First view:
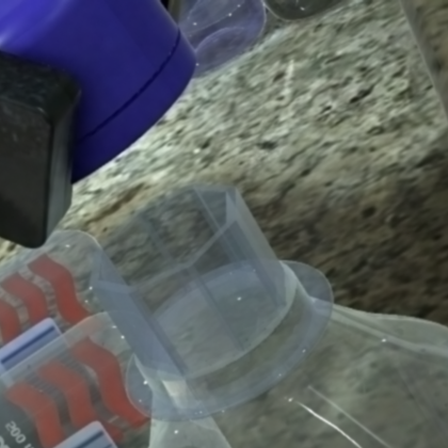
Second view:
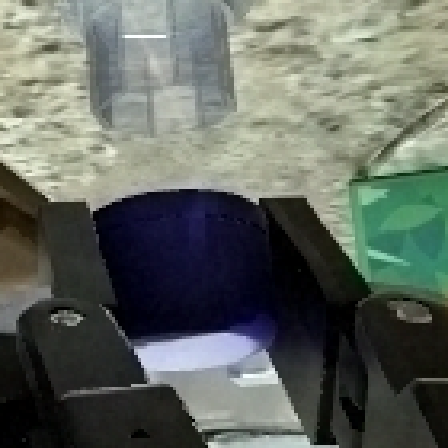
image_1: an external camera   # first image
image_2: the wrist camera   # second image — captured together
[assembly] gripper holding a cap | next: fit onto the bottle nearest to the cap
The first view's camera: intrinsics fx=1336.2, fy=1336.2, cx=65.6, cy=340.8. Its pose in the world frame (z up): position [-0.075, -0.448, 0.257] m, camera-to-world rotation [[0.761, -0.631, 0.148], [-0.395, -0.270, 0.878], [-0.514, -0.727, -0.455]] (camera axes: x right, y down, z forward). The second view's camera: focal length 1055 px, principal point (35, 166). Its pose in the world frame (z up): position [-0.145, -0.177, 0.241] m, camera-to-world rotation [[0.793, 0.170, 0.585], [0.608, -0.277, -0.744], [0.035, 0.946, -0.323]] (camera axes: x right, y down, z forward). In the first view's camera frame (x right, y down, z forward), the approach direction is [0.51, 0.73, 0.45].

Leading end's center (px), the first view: (104, 121)
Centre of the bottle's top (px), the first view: (161, 236)
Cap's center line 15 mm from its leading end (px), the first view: (33, 29)
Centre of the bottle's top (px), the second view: (164, 111)
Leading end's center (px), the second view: (172, 225)
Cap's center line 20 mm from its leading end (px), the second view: (183, 348)
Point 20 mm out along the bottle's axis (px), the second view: (173, 230)
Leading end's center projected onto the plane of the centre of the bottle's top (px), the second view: (163, 115)
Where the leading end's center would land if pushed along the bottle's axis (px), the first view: (173, 232)

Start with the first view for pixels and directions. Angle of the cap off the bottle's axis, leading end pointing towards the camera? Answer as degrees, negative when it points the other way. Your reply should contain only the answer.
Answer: 3.2

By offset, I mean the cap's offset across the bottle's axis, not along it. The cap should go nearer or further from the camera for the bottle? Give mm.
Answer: Further, 1.0 mm.

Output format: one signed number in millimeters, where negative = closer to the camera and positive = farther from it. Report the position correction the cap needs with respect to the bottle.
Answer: 1.0
